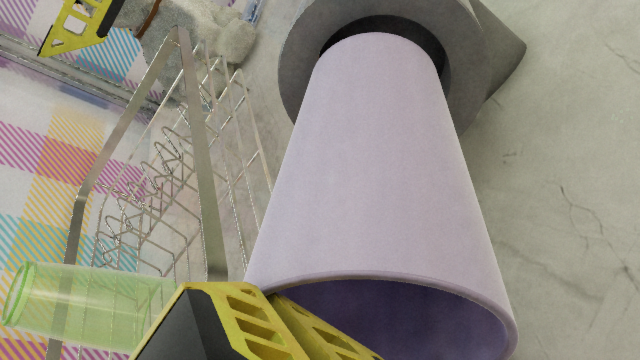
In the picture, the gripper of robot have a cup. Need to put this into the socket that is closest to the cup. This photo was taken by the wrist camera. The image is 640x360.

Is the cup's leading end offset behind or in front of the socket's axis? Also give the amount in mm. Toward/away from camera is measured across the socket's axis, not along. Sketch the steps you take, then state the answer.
Leading end at (373, 86), socket at (380, 83)
Gap along the axis ≈ 8.8 mm
Pushed straight in, it lands at (373, 78)
Its miss has a component of 5.0 px toward the viewer
Scale that way ≈ 1.85 px/mm
Offset = 5.0 / 1.85 = 2.7 mm
Answer: In front, 2.7 mm
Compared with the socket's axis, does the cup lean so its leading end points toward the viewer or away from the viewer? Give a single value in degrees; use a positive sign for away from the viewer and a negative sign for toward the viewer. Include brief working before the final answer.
If it were straight, the cup would be seen about 26° from end-on
It's seen about 38° from end-on
Its rear end leans 38 - 26 = 12° away from the viewer, so its leading end points toward the viewer
Answer: -12
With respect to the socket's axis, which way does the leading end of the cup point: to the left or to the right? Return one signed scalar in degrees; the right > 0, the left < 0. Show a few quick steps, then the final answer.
Leading end at (373, 86)
50 mm back along its center line: (372, 161)
If it were straight, that would be at (370, 140)
The difference has a component of 2.3 px to the right
At about 2.45 px/mm, that's 2.3 / 2.45 = 0.9 mm
Its rear end leans asin(0.9 / 50) = 1° that way, so its leading end points to the left
Answer: -1
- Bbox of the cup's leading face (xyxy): [311, 30, 437, 131]
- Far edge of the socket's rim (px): (378, 141)
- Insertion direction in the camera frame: [0.11, -0.59, 0.80]
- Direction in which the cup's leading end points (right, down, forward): [0.08, -0.76, 0.65]
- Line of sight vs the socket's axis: 25°
